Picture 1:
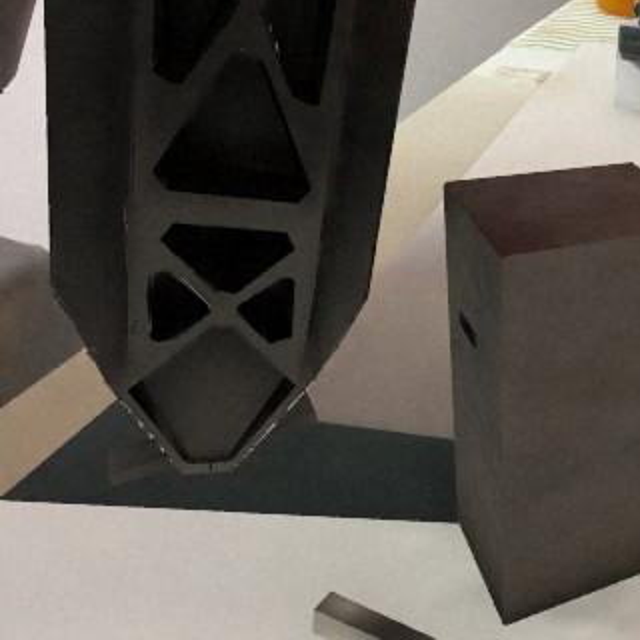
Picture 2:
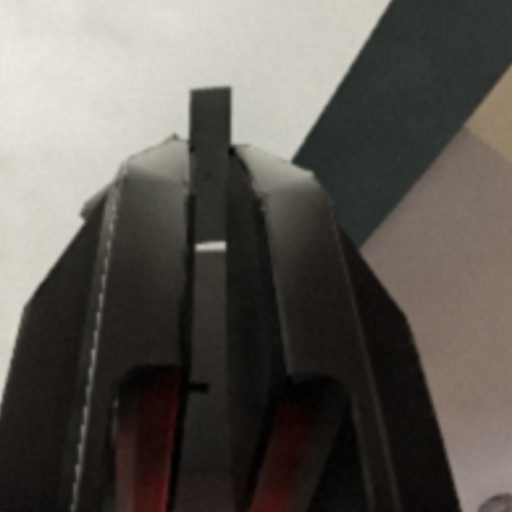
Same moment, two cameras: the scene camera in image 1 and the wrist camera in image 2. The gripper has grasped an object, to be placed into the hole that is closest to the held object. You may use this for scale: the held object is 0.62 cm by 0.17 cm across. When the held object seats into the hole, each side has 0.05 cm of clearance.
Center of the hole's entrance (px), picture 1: (467, 328)
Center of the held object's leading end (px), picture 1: (313, 406)
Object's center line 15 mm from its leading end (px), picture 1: (188, 445)
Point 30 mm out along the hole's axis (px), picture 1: (222, 376)
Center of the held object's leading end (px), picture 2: (208, 241)
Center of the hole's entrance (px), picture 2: (185, 387)
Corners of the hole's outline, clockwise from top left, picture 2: (162, 381), (208, 382), (208, 393), (161, 391)
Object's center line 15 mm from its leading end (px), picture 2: (208, 145)
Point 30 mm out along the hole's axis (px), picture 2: (189, 210)
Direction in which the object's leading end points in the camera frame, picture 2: [0.01, 0.98, 0.21]
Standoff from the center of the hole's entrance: 20 mm
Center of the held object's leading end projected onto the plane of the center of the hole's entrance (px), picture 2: (204, 352)
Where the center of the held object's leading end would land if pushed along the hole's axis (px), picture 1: (462, 372)
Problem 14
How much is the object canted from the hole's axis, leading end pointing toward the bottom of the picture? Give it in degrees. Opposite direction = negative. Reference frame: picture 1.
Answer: -5
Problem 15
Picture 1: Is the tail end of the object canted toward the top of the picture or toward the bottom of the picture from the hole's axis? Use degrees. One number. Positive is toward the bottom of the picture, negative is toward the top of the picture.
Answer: 5
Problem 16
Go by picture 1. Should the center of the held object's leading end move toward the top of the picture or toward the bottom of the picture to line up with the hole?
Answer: Up
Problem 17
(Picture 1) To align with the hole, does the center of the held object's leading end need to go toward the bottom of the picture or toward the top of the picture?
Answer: Up
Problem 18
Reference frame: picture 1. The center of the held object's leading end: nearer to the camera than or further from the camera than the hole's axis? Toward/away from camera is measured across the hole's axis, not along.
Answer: Further
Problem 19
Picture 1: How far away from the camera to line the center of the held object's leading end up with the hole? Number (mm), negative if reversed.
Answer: -8
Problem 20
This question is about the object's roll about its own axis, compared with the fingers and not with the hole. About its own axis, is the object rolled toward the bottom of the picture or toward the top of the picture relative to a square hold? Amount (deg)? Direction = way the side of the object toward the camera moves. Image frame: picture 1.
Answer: 6° up
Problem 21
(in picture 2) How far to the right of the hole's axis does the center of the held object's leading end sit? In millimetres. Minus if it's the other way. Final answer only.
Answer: 3
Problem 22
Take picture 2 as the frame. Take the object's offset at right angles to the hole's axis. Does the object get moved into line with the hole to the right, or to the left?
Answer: left
